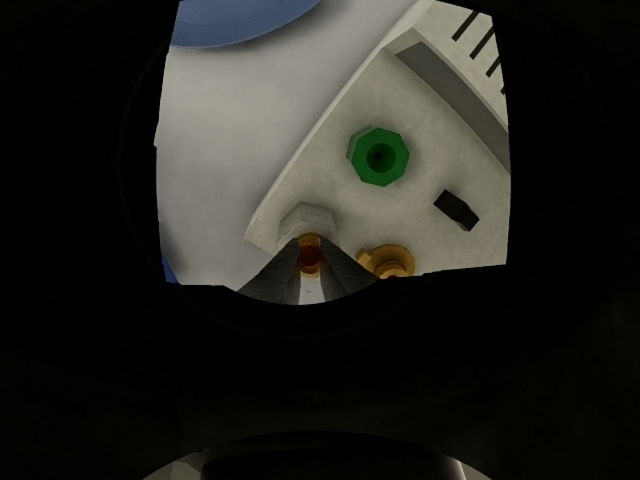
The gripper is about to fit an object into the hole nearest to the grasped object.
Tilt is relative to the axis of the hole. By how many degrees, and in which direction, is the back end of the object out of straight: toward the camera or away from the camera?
23°, toward the camera
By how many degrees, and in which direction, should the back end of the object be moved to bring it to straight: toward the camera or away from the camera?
23°, away from the camera
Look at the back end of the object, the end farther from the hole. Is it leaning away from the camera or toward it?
Toward it
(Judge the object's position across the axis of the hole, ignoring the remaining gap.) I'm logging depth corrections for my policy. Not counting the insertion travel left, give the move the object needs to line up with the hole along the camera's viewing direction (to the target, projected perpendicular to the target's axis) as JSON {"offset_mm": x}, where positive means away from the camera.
{"offset_mm": 8.1}
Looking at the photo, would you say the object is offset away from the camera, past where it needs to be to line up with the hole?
No
